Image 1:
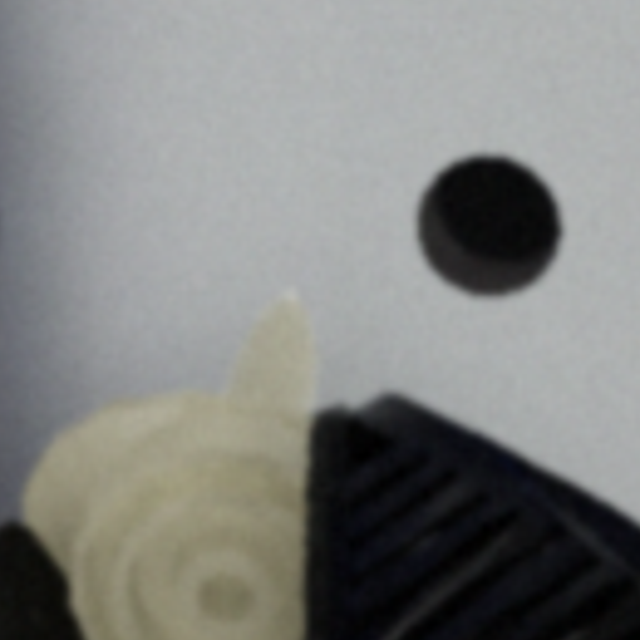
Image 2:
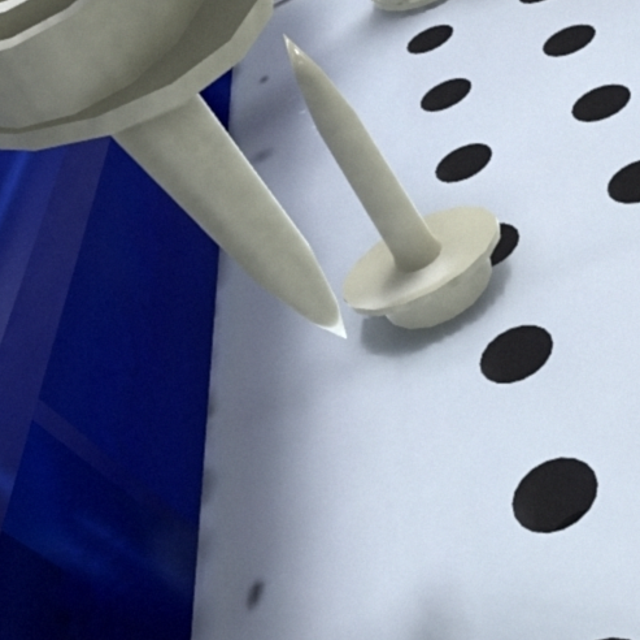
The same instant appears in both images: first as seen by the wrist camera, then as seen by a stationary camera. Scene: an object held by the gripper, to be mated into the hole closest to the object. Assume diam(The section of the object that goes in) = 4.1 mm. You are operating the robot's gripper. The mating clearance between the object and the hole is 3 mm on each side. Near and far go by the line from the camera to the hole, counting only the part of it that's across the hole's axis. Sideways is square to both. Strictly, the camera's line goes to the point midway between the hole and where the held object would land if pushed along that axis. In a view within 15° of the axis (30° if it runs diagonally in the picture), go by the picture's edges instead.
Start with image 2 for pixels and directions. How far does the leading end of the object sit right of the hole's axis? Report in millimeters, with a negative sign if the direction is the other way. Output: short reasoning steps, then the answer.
Leading end at [347, 339], hole at [554, 494]
Gap along the axis ≈ 28.2 mm
Pushed straight in, it lands at [476, 507]
Its miss has a component of 72.3 px left
Scale that way ≈ 8.92 px/mm
Offset = 72.3 / 8.92 = 8.1 mm
Answer: -8.1
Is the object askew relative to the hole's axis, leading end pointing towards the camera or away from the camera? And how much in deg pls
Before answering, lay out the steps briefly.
If it were straight, the object would be seen about 56° from end-on
It's seen about 43° from end-on
Its back end leans 56 - 43 = 13° towards the camera, so its leading end points away from the camera
Answer: 13° away
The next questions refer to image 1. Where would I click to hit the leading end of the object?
[292, 288]
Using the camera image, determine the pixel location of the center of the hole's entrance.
[488, 226]
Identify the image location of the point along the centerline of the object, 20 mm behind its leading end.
[261, 434]
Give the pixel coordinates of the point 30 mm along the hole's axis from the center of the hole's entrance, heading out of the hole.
[438, 321]
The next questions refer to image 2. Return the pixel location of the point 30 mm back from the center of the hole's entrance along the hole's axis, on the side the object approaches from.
[434, 302]
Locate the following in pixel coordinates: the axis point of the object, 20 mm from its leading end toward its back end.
[215, 185]
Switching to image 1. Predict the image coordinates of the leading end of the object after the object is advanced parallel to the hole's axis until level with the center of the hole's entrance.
[356, 202]
